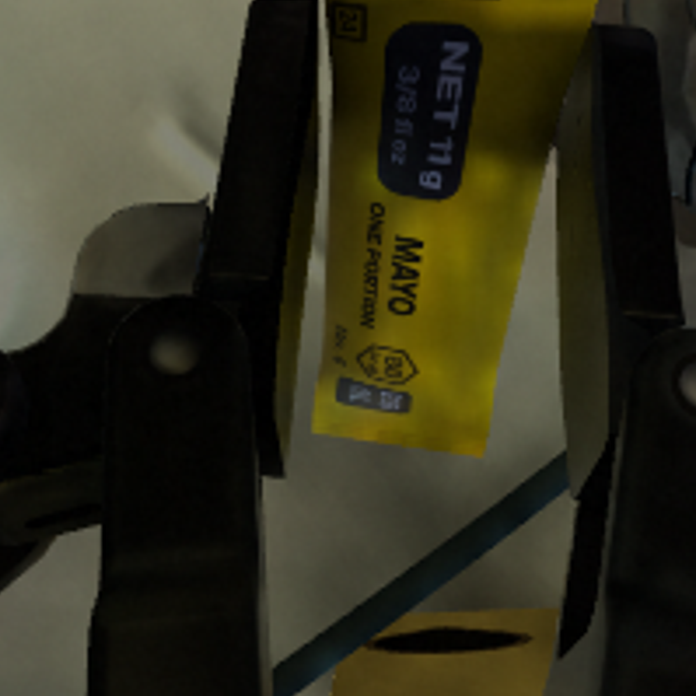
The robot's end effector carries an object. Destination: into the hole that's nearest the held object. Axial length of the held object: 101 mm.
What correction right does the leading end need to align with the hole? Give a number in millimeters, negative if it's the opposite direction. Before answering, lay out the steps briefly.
Leading end at (397, 444), hole at (446, 640)
Gap along the axis ≈ 57.4 mm
Pushed straight in, it lands at (480, 638)
Its miss has a component of 32.0 px right
Scale that way ≈ 5.11 px/mm
Offset = 32.0 / 5.11 = 6.3 mm
Answer: -6.3
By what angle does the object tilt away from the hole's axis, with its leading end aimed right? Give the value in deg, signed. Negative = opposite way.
-15
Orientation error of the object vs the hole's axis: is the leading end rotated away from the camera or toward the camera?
away
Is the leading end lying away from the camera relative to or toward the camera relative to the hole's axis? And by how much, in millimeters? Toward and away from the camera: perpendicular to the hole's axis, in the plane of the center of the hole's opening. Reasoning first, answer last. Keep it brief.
Leading end at (397, 444), hole at (446, 640)
Gap along the axis ≈ 57.4 mm
Pushed straight in, it lands at (480, 638)
Its miss has a component of 13.5 px toward the camera
Scale that way ≈ 4.39 px/mm
Offset = 13.5 / 4.39 = 3.1 mm
Answer: toward, 3.1 mm
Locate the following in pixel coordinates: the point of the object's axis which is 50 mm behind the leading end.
(423, 259)
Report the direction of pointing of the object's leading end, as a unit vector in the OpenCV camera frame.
[-0.08, 0.67, 0.74]
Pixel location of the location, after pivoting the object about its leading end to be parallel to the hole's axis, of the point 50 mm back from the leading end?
(299, 215)
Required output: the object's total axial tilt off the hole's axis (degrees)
24 degrees
